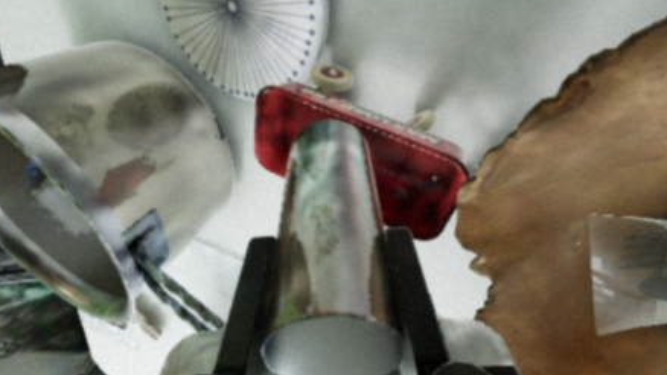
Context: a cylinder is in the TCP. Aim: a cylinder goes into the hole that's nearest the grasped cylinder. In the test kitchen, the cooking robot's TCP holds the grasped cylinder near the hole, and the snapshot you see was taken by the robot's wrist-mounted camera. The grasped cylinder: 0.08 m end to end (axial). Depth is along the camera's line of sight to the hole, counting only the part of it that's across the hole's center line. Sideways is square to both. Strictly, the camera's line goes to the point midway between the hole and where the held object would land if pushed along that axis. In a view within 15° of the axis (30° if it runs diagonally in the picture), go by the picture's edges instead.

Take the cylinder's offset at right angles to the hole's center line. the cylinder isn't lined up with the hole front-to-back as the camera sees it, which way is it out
forward, toward the camera

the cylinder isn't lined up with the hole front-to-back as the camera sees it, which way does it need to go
back, away from the camera

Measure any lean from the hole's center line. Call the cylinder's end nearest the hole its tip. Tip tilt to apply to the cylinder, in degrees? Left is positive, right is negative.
-23°

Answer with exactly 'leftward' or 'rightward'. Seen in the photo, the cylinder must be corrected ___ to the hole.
rightward
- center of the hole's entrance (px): (346, 166)
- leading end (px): (329, 154)
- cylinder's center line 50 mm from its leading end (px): (331, 249)
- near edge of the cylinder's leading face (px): (349, 123)
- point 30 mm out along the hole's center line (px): (315, 206)
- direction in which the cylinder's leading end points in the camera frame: [-0.01, -0.59, 0.81]
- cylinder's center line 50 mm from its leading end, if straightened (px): (258, 235)
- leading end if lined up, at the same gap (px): (335, 179)
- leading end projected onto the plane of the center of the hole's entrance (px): (340, 141)
